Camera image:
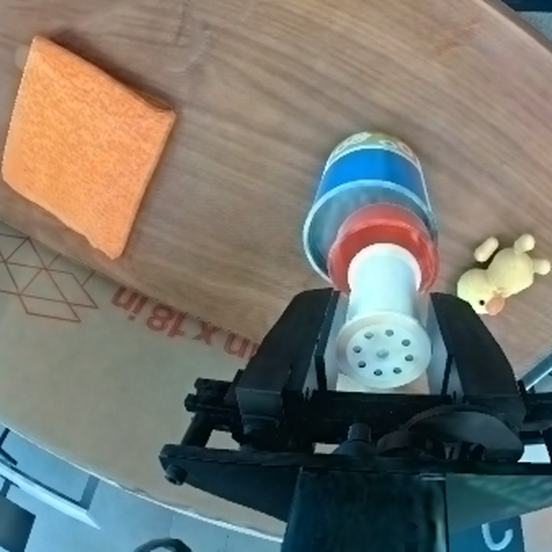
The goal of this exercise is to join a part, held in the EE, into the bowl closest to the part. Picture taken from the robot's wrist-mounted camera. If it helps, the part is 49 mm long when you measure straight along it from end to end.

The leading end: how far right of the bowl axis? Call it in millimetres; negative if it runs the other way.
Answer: 0

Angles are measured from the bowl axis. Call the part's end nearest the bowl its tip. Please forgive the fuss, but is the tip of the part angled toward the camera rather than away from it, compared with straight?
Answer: No

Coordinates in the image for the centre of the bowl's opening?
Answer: (383, 268)

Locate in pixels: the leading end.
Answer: (384, 276)

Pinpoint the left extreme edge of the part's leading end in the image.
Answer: (348, 276)

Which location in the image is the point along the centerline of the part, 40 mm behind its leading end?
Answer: (383, 335)

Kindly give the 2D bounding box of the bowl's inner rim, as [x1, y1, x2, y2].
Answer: [332, 225, 434, 306]

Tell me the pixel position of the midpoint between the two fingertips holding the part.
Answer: (384, 320)

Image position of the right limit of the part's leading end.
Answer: (420, 276)

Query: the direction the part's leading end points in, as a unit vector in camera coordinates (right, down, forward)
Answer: [0.05, -0.48, 0.87]

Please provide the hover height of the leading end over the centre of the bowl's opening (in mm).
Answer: 5 mm

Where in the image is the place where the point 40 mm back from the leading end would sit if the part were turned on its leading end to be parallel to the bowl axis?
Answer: (384, 352)

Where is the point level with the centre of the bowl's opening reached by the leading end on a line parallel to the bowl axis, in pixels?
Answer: (384, 268)

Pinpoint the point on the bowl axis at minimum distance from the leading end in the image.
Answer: (383, 277)

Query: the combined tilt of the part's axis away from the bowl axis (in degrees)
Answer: 11°
